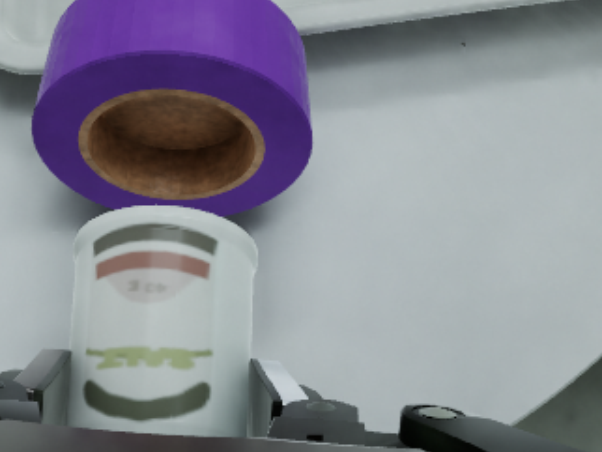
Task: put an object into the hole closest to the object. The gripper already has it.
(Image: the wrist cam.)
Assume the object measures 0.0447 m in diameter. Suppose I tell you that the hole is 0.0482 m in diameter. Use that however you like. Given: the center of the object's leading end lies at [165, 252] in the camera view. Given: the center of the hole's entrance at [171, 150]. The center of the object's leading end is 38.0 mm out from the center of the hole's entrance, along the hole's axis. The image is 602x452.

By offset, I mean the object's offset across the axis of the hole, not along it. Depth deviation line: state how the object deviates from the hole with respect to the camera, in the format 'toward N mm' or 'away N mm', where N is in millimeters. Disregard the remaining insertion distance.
toward 10 mm
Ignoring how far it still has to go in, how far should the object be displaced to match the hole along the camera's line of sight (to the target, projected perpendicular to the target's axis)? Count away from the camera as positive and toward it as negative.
+10 mm
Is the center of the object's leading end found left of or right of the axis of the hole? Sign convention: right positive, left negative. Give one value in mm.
0
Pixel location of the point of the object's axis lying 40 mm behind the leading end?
[157, 410]
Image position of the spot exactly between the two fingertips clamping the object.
[158, 392]
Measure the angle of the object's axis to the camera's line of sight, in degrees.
61.5 deg
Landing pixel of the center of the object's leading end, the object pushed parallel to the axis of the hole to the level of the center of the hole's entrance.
[174, 128]
